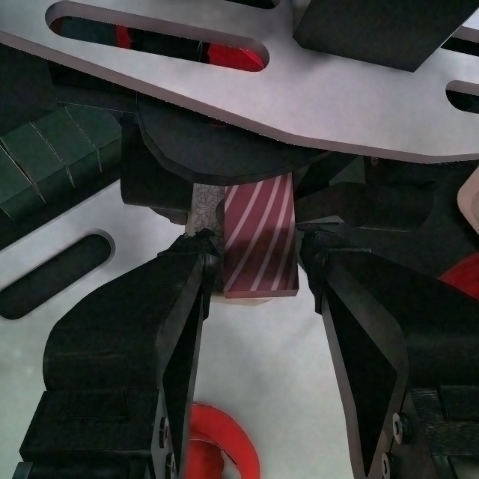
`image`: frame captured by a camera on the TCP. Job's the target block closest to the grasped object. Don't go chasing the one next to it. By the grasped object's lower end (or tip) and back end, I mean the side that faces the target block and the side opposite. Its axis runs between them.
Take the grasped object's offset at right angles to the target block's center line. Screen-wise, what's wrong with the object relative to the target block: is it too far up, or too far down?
It's too far down on the screen.
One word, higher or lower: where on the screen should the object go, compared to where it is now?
higher
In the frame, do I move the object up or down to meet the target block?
up
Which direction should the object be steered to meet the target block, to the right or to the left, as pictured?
It should be steered to the left.
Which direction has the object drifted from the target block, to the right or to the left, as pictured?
It has drifted to the right.
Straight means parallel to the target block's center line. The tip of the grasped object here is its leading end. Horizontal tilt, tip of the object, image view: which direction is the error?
Right
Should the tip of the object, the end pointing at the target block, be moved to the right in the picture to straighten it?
No
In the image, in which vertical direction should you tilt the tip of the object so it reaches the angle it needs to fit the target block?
Up
